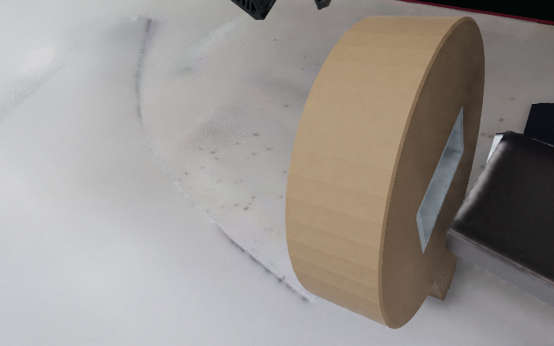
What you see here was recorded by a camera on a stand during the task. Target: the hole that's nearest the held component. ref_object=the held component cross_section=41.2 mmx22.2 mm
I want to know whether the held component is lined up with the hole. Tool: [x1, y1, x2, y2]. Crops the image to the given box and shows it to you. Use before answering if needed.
[314, 40, 554, 280]
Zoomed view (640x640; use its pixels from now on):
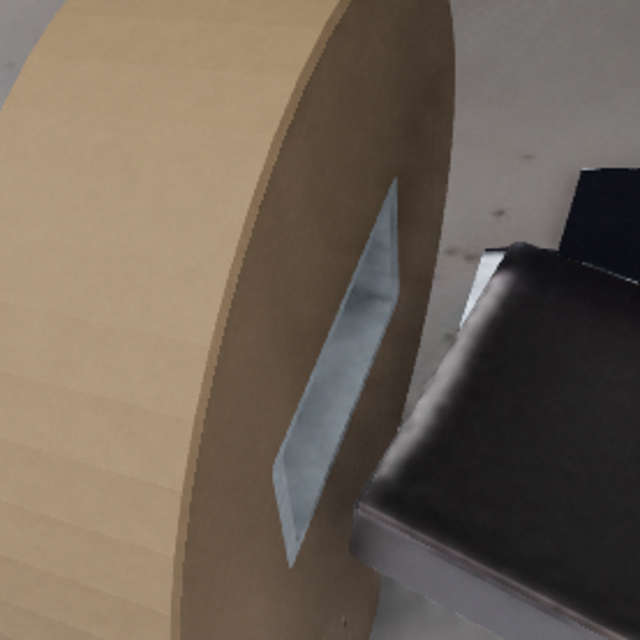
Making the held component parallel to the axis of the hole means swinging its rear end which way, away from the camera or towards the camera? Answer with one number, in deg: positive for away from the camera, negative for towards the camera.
-2
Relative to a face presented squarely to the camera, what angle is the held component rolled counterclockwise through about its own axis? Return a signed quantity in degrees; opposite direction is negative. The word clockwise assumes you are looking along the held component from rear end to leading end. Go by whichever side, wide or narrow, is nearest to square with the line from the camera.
-22
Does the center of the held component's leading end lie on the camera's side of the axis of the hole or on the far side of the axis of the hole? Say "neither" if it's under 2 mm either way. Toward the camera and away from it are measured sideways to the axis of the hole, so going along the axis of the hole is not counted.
neither
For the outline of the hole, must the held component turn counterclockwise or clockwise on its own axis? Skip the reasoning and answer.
Clockwise
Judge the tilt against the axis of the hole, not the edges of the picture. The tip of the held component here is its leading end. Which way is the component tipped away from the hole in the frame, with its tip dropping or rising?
rising
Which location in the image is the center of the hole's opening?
[343, 372]
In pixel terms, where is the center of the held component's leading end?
[426, 401]
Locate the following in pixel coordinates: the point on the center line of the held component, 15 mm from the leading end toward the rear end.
[547, 456]
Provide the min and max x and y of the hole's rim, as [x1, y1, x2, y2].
[282, 199, 392, 545]
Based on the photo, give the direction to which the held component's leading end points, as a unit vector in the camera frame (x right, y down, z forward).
[-0.76, -0.43, 0.48]
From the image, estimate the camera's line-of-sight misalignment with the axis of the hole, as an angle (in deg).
78°
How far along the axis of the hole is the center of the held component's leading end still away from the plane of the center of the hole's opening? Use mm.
11 mm
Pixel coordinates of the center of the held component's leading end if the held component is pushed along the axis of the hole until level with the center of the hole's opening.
[339, 382]
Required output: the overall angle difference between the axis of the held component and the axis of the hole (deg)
13°
